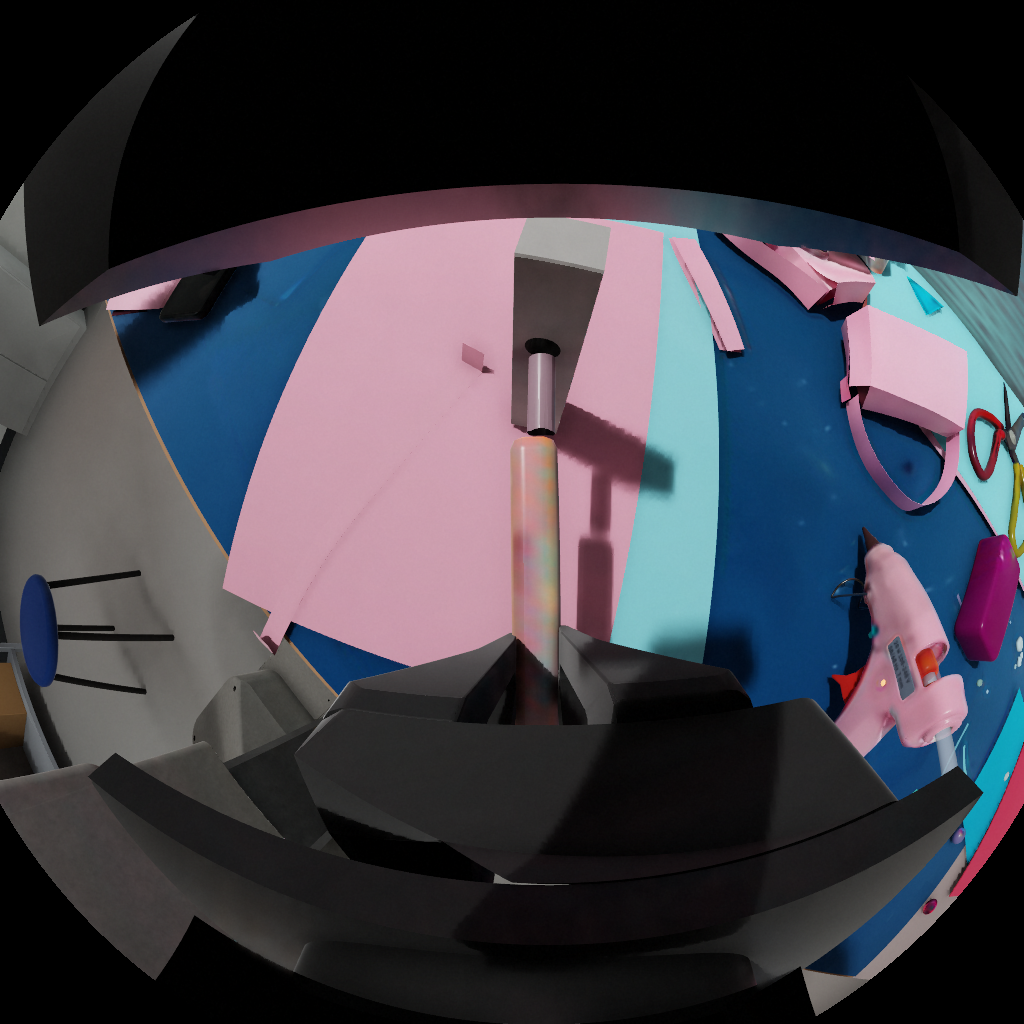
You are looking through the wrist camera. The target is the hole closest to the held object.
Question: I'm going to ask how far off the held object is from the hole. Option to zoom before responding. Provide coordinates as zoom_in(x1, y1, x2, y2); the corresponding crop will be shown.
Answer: zoom_in(440, 320, 600, 480)
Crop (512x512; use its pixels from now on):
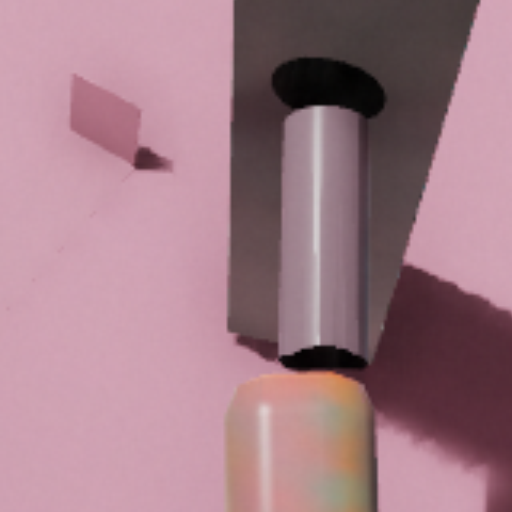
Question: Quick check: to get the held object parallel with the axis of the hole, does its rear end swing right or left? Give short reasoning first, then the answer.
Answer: Leading end at (326, 123)
30 mm back along its center line: (333, 401)
If it were straight, that would be at (263, 384)
The difference has a component of 72.9 px right
At about 10.47 px/mm, that's 72.9 / 10.47 = 7.0 mm
Its rear end leans asin(7.0 / 30) = 13° that way, so its leading end points left
So: left
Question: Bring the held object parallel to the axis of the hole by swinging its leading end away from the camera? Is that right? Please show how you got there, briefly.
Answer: If it were straight, the held object would be seen about 57° from end-on
It's seen about 63° from end-on
Its rear end leans 63 - 57 = 6° away from the camera, so its leading end points toward the camera
So: yes
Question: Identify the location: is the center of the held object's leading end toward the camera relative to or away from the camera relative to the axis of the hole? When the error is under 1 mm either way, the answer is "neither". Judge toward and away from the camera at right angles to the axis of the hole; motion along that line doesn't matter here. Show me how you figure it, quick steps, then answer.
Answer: Leading end at (326, 123), hole at (328, 91)
Gap along the axis ≈ 4.0 mm
Pushed straight in, it lands at (333, 93)
Its miss has a component of 1.0 px away from the camera
Scale that way ≈ 5.25 px/mm
Offset = 1.0 / 5.25 = 0.2 mm
So: neither
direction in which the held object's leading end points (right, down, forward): [0.00, -1.00, 0.10]
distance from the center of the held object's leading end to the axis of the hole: 0.6 mm
